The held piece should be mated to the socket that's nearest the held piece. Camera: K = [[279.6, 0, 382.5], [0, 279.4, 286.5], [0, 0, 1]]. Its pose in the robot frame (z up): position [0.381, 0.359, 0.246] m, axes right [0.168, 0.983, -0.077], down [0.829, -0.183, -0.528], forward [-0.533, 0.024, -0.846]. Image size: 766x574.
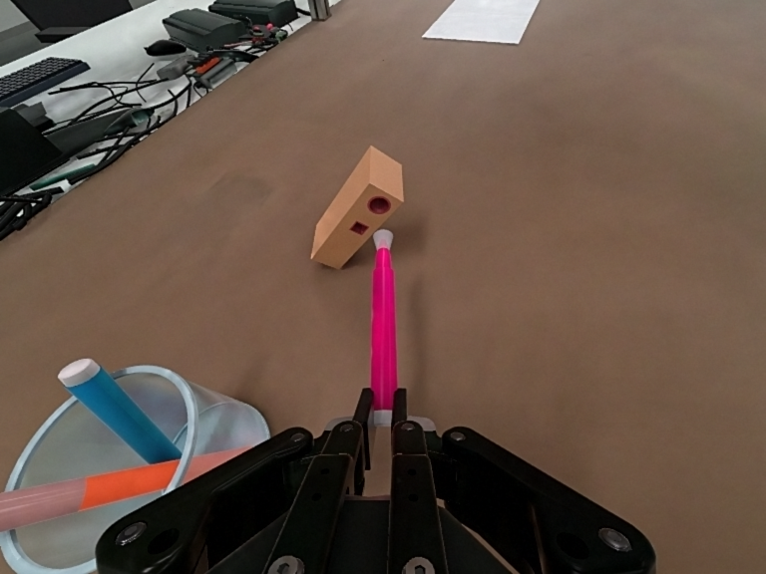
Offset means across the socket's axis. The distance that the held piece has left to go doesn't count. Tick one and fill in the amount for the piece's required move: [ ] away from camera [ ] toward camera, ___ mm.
Away from camera, 1.6 mm
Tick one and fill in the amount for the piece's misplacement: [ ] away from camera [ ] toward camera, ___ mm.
Toward camera, 1.6 mm
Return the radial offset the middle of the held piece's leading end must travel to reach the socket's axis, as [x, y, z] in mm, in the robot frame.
[-0.6, -3.3, -1.4]
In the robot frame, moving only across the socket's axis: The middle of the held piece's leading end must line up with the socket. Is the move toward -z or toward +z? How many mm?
-z, 1.4 mm
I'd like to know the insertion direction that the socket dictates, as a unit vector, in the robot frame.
[-0.99, 0.17, 0.00]
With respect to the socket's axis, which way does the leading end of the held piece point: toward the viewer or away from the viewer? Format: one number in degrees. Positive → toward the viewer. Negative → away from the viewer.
+0.5
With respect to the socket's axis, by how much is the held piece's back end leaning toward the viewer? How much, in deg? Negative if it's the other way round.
-0.5
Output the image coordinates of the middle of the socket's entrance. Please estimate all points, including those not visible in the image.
(379, 205)
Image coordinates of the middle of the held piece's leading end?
(383, 234)
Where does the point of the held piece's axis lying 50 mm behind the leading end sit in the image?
(383, 291)
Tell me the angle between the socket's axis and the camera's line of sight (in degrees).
41.8°
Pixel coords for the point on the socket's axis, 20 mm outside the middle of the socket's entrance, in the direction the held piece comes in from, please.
(378, 223)
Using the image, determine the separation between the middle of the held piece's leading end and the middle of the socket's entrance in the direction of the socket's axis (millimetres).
33.5 mm
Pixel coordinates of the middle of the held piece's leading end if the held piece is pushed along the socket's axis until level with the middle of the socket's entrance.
(383, 203)
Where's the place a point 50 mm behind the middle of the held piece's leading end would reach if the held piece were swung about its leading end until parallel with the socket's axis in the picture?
(383, 291)
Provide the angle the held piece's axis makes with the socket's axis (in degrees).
0.6°
